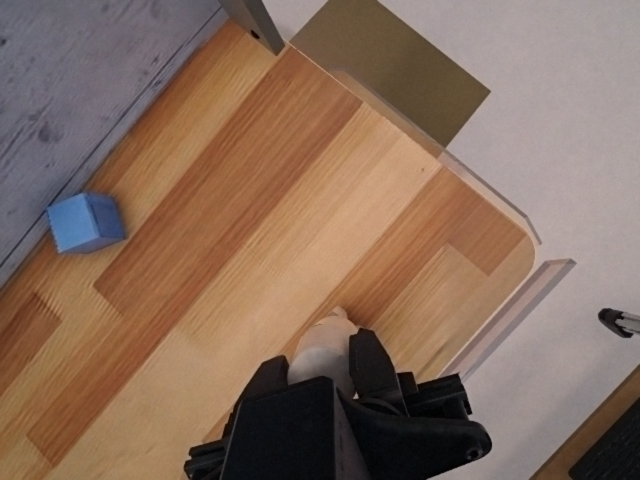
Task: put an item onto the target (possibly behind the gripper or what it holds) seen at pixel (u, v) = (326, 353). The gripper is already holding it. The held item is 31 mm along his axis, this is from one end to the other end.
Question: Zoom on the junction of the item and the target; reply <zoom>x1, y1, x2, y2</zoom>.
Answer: <zoom>280, 280, 410, 410</zoom>
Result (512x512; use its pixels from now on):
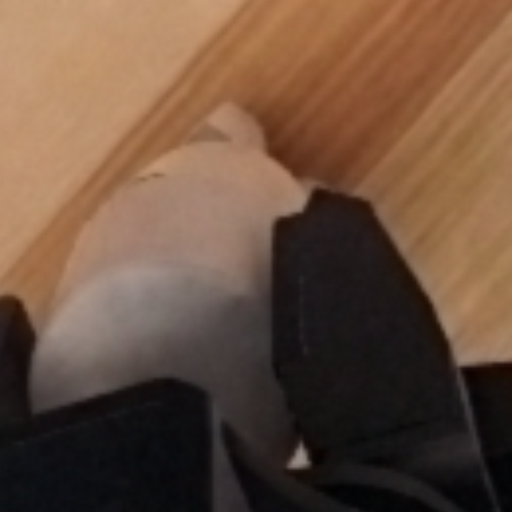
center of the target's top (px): (183, 289)
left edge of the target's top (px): (66, 285)
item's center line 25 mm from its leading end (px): (171, 374)
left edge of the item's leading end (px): (68, 287)
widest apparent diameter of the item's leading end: 246 px
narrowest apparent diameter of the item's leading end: 233 px
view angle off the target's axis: 14 deg
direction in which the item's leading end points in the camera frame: [0.09, -0.12, 0.99]

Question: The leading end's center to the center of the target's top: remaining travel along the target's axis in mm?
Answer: Hard to tell when looking along the axis: probably 0 to 19 mm. A side view would settle it.
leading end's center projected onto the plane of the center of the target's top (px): (197, 279)
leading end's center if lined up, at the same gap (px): (176, 298)

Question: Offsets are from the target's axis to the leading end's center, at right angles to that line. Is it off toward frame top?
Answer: Yes

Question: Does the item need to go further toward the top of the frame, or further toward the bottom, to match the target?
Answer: Further toward the bottom

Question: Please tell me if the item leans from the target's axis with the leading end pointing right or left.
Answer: left

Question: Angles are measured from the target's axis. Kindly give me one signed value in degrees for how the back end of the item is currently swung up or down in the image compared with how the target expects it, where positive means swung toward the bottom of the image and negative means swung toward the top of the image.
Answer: +9°
